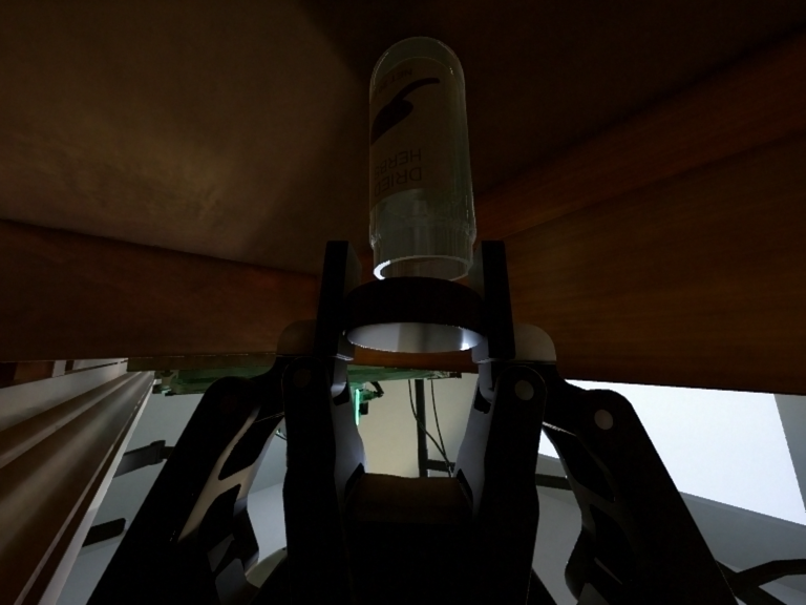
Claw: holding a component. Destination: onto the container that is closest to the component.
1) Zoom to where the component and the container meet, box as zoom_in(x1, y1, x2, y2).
zoom_in(300, 160, 570, 430)
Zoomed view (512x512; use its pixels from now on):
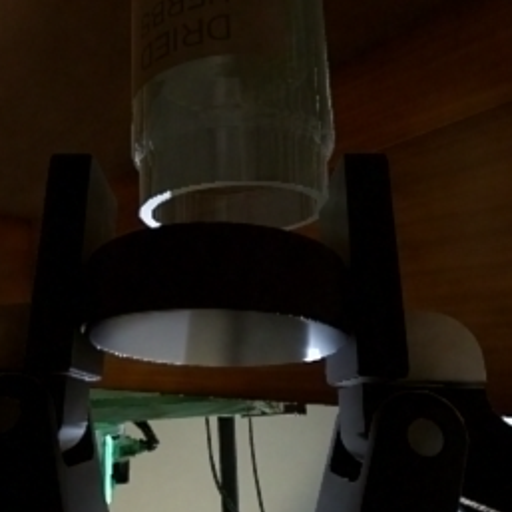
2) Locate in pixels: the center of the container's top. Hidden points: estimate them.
(234, 215)
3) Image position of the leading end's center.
(215, 277)
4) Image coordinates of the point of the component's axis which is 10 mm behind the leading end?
(214, 332)
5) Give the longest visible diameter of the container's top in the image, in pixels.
190 px
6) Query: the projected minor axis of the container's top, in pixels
55 px
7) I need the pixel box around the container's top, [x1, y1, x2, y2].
[140, 181, 330, 237]
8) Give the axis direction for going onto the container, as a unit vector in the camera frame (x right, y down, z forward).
[-0.03, -0.98, 0.17]
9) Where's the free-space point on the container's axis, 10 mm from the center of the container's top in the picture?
(236, 262)
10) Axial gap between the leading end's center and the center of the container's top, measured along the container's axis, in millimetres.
14.8 mm
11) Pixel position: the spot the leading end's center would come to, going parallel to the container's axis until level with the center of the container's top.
(212, 196)
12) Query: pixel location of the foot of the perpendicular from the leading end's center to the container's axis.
(237, 285)
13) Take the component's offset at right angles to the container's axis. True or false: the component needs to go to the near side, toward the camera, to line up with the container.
False
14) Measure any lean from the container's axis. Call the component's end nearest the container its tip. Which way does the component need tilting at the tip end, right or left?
Left
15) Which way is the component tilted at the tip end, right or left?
Right
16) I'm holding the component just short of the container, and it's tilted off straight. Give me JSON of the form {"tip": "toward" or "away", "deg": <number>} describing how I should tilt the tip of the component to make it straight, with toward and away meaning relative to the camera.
{"tip": "toward", "deg": 11}
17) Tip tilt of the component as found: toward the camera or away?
As found, the tip is tilted 11° away from the camera.
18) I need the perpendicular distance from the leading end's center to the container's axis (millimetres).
13.0 mm
